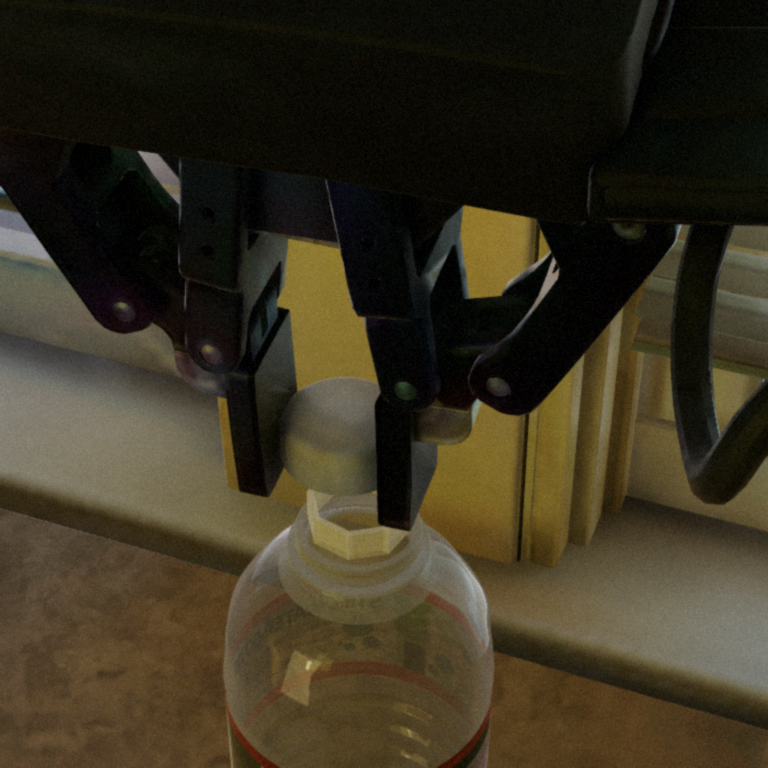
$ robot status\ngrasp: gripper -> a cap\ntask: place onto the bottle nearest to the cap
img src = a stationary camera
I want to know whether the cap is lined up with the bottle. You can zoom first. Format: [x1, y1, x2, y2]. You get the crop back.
[240, 380, 440, 580]
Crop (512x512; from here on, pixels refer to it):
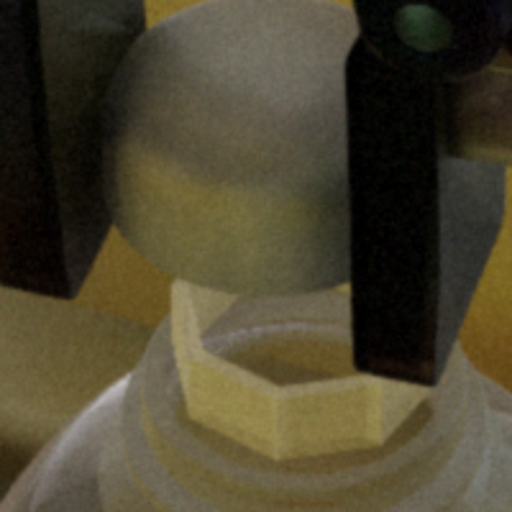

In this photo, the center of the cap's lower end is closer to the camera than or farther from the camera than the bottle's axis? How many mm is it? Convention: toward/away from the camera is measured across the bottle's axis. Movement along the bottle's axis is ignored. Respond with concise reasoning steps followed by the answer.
Lower end at x=269, y=184, bottle at x=303, y=303
Gap along the axis ≈ 5.7 mm
Pushed straight on, it lands at x=270, y=233
Its miss has a component of 70.1 px farther from the camera
Scale that way ≈ 8.15 px/mm
Offset = 70.1 / 8.15 = 8.6 mm
Answer: Farther, 8.6 mm

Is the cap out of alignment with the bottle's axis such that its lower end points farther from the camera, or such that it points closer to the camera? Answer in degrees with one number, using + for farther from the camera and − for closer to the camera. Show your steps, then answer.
Lower end at x=269, y=184
10 mm back along its center line: x=269, y=95
If it were straight, that would be at x=268, y=96
The difference has a component of 0.4 px farther from the camera
At about 7.93 px/mm, that's 0.4 / 7.93 = 0.1 mm
Its upper end leans asin(0.1 / 10) = 1° that way, so its lower end points closer to the camera
Answer: -1

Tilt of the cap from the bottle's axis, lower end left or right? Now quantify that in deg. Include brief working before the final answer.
Lower end at x=269, y=184
10 mm back along its center line: x=269, y=95
If it were straight, that would be at x=268, y=96
The difference has a component of 0.4 px right
At about 12.0 px/mm, that's 0.4 / 12.0 = 0.0 mm
Its upper end leans asin(0.0 / 10) = 0° that way
Answer: 0°

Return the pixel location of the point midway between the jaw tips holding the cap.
x=253, y=255
